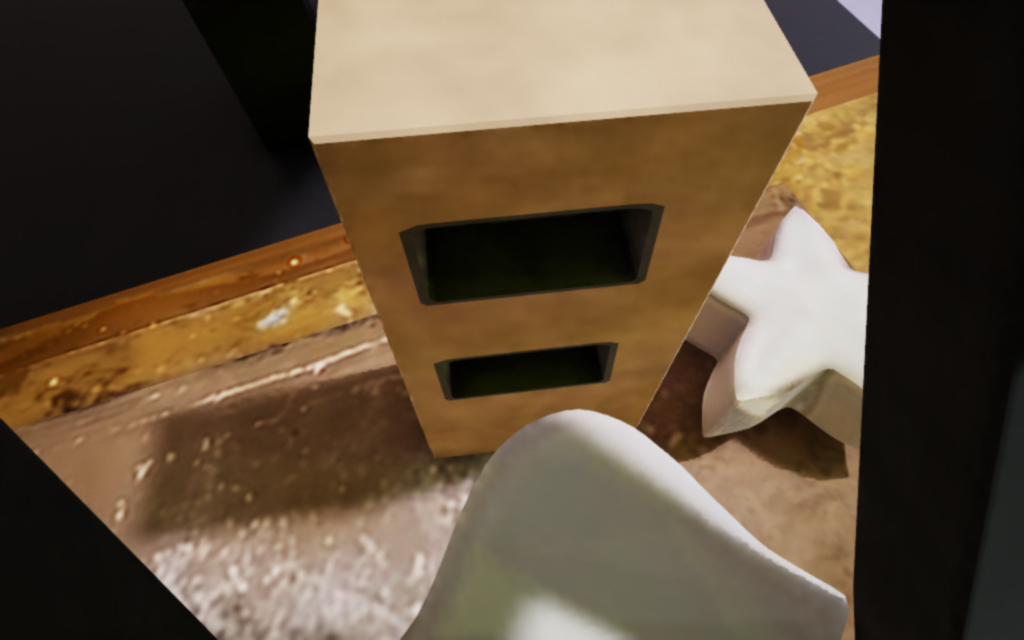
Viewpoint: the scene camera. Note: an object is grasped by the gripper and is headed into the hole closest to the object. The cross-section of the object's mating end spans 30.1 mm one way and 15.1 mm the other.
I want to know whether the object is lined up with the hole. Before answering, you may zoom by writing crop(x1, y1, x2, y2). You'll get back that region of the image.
crop(230, 50, 820, 640)
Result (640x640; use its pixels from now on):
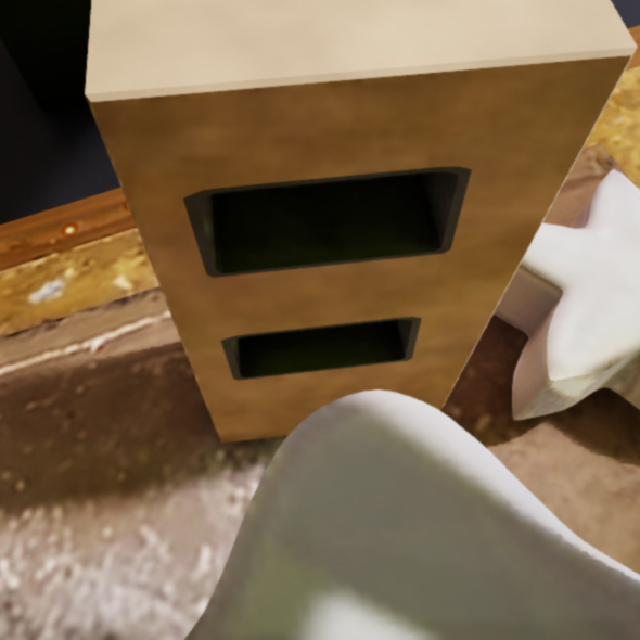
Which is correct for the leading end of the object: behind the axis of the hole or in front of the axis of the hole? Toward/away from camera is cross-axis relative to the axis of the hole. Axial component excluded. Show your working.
Leading end at (364, 411), hole at (330, 225)
Gap along the axis ≈ 26.1 mm
Pushed straight in, it lands at (330, 218)
Its miss has a component of 7.3 px toward the viewer
Scale that way ≈ 4.54 px/mm
Offset = 7.3 / 4.54 = 1.6 mm
Final answer: In front
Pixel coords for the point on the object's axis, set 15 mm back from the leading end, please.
(389, 559)
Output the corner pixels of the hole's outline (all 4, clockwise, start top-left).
(195, 194), (467, 168), (440, 250), (214, 274)
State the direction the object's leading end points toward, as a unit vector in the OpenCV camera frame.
[-0.11, -0.86, 0.50]
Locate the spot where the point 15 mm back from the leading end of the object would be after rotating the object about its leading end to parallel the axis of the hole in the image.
(391, 559)
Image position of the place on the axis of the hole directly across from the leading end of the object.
(364, 416)
